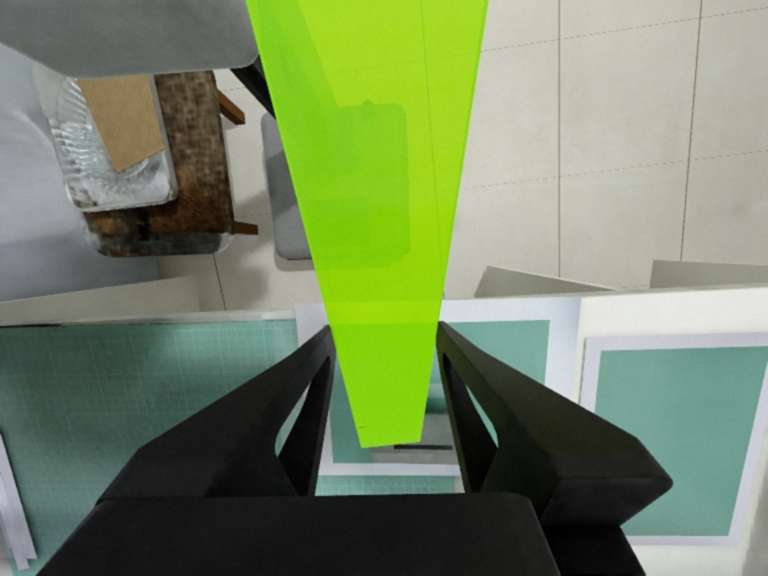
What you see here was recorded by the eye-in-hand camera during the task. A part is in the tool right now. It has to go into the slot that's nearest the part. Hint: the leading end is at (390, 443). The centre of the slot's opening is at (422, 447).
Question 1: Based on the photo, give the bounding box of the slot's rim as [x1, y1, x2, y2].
[393, 444, 452, 450]
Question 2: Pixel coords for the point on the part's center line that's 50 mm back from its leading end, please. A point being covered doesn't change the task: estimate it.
(389, 417)
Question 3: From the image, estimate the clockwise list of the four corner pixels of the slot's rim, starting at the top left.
(393, 444), (452, 445), (452, 450), (393, 448)
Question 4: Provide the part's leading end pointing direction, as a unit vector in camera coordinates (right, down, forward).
[0.03, 0.77, 0.63]
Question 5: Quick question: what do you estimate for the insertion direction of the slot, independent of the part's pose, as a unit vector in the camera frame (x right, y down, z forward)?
[0.04, 0.76, 0.64]
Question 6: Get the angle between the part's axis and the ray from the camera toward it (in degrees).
18.4°
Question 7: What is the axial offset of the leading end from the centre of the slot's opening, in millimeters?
8.5 mm
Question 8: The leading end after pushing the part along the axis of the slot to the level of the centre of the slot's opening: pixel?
(390, 446)
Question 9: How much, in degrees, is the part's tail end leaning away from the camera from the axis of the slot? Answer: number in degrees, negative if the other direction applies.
+0.9
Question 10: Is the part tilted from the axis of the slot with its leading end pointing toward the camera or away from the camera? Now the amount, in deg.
toward, 0.9°
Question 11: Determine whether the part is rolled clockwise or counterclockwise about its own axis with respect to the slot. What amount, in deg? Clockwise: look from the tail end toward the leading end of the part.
counterclockwise, 6.4°
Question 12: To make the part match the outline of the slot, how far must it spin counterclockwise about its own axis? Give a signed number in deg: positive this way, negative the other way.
-6.4
